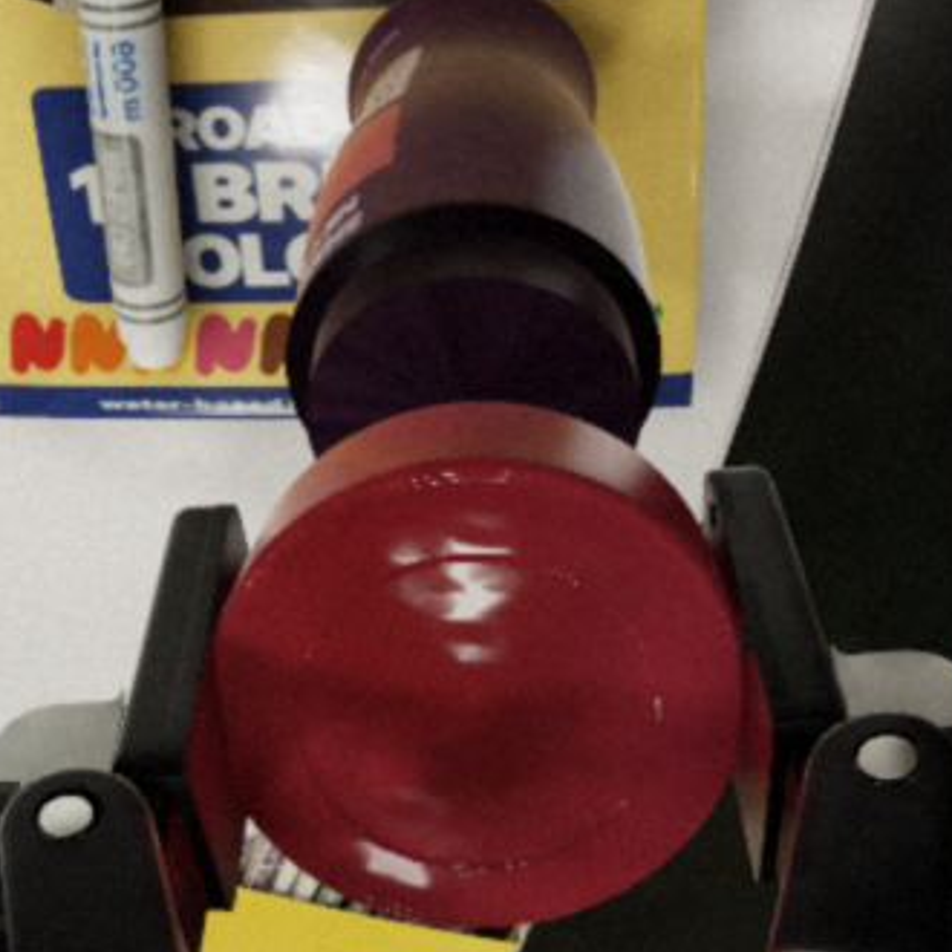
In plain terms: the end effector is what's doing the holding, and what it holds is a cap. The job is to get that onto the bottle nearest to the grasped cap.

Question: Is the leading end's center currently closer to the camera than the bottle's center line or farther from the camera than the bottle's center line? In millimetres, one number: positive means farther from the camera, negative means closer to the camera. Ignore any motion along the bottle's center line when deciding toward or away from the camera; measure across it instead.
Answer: 0.3
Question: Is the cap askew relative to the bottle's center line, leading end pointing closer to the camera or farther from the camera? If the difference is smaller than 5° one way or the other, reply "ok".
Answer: farther
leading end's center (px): [480, 629]
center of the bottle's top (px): [473, 421]
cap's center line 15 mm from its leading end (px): [478, 693]
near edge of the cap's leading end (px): [482, 400]
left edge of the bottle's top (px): [303, 421]
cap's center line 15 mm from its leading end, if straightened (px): [480, 737]
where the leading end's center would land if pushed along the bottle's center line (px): [479, 423]
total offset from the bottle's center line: 0.8 mm
